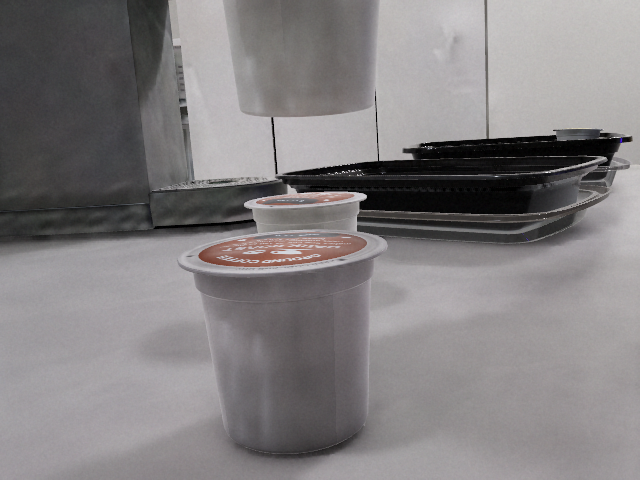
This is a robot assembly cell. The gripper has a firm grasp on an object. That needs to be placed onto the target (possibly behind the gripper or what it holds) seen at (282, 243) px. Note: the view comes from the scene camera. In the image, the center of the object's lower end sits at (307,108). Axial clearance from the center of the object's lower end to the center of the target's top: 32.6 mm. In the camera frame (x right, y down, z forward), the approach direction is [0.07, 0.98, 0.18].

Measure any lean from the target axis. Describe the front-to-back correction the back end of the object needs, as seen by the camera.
Leaning away from the camera
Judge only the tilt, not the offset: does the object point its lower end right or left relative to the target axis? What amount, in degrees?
1° left
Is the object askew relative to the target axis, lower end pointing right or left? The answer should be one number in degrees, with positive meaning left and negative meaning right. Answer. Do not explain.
+1
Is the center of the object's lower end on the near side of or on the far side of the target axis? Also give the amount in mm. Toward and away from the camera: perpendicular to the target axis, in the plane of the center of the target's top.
25.0 mm to the far side
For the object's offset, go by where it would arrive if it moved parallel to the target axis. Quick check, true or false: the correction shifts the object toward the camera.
True
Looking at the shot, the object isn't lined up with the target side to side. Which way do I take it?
Left
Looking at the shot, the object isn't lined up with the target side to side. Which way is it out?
Right
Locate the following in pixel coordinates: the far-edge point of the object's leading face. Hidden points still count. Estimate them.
(305,101)
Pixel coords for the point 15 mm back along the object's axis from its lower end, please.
(304,51)
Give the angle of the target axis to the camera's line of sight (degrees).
79
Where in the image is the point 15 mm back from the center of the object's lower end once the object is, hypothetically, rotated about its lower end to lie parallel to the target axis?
(303,52)
